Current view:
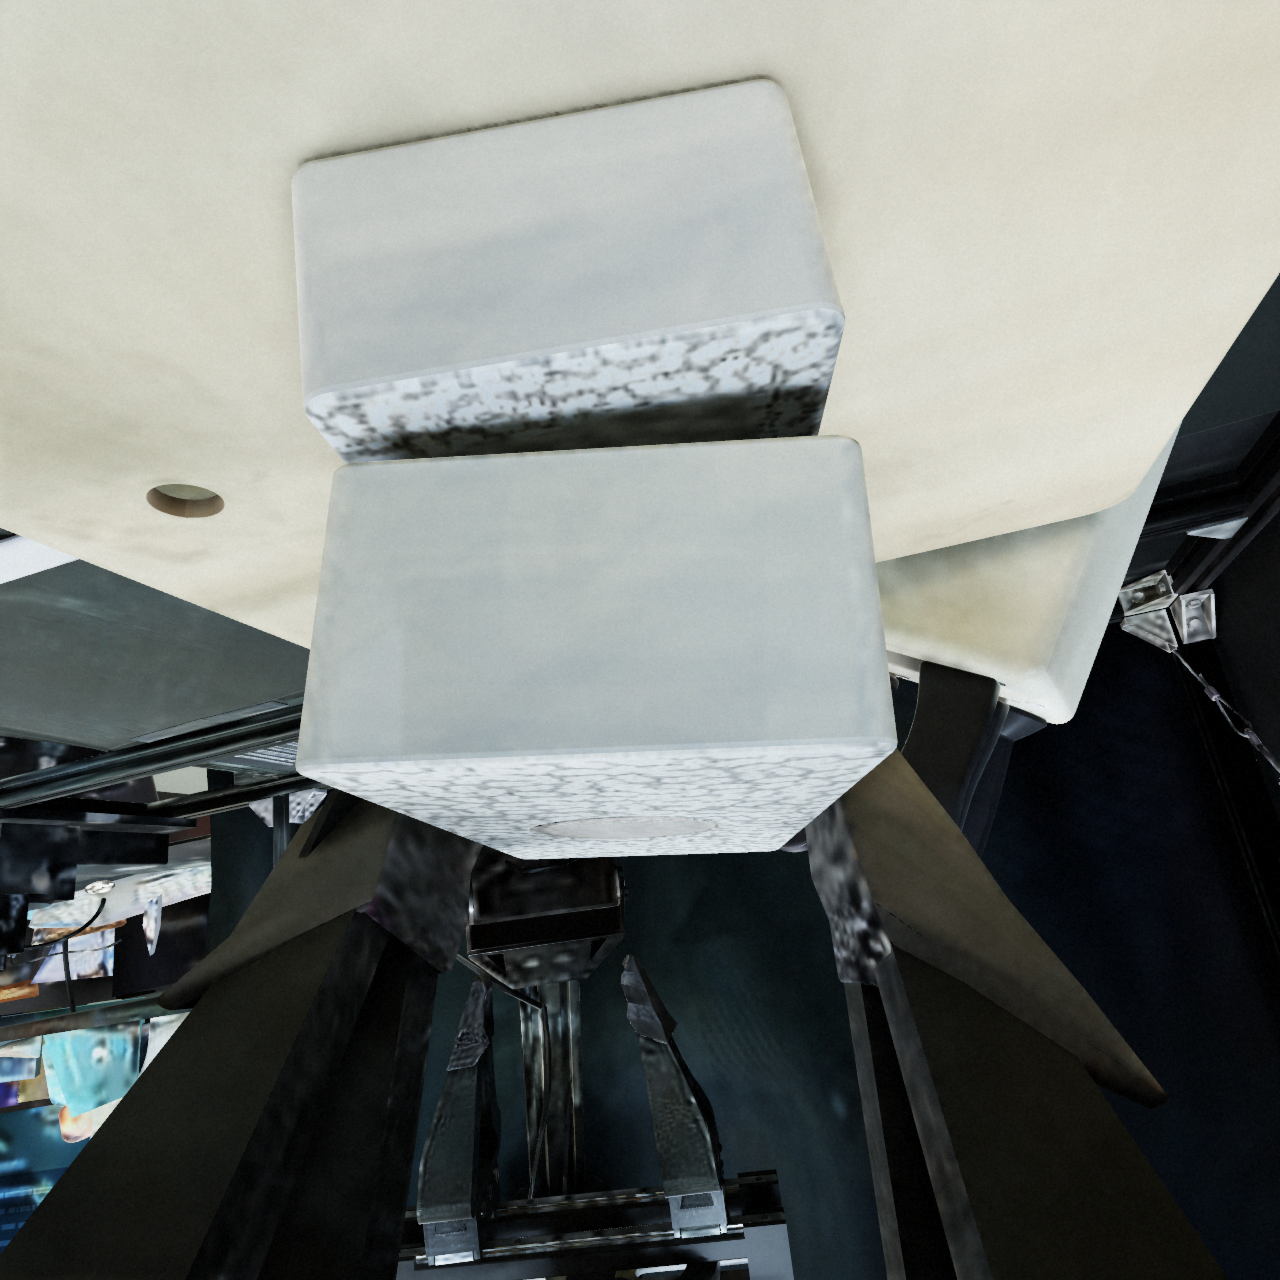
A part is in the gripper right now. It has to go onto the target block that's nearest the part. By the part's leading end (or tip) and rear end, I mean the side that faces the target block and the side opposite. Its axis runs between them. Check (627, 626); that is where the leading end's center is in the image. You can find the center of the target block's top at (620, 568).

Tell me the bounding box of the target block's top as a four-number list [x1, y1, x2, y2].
[278, 302, 859, 682]
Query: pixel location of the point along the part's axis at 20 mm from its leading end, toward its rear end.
(632, 816)
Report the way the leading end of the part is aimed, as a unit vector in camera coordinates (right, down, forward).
[-0.03, -0.94, 0.33]
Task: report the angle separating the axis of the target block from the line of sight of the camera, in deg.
67°
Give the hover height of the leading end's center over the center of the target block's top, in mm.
5.4 mm
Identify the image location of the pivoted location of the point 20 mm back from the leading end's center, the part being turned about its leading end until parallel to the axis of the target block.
(654, 815)
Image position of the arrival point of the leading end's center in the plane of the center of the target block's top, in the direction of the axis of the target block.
(620, 580)
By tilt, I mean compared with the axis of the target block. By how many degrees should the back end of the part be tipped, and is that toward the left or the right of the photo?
6°, toward the right.
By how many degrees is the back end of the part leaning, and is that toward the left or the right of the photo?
6°, toward the left.
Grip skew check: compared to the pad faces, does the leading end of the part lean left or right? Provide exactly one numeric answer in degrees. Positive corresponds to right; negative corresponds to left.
-1
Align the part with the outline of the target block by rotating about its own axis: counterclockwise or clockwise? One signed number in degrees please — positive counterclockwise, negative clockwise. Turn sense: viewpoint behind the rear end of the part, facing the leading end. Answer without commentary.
1
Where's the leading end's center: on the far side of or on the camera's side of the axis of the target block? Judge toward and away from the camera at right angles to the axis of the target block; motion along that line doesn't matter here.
Far side
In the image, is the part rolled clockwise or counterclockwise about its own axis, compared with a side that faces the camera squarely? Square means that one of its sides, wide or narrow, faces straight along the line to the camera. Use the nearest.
Counterclockwise
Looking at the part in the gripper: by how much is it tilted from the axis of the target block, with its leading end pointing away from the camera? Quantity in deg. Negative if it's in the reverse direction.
1
